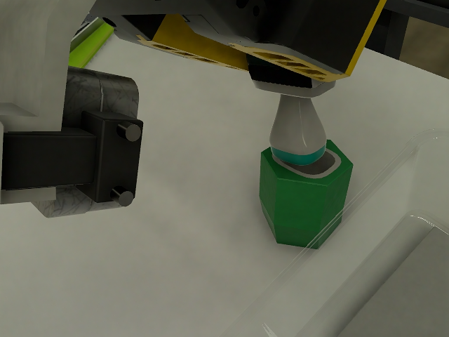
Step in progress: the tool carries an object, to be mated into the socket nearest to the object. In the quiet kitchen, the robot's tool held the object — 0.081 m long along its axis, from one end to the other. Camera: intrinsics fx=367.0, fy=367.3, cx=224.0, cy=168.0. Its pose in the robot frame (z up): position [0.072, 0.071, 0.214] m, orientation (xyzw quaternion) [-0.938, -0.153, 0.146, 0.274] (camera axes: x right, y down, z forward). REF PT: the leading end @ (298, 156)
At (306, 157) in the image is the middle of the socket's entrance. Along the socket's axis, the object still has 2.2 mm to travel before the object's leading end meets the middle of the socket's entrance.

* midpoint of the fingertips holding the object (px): (294, 64)
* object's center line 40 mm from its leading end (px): (293, 83)
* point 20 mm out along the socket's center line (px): (310, 125)
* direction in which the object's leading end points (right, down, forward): [0.15, 0.85, 0.50]
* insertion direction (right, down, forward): [0.03, 0.80, 0.60]
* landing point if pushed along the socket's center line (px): (297, 160)
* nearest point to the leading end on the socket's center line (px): (306, 154)
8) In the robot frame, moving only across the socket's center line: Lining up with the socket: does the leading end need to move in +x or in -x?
+x
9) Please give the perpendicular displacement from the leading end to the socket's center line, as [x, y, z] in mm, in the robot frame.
[3.3, 4.0, -1.6]
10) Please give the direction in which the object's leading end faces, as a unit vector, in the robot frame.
[0.14, -0.40, -0.91]
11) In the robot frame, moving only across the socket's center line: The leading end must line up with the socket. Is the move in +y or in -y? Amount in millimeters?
+y, 4.0 mm
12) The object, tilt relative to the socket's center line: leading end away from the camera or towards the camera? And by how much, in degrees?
towards, 5.0 deg
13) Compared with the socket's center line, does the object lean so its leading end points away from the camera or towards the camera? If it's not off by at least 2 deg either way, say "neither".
towards
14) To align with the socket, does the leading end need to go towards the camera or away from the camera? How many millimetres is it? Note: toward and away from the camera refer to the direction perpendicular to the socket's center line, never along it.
away, 3.6 mm
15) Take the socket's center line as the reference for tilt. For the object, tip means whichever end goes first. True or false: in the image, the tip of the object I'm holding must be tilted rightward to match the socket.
False
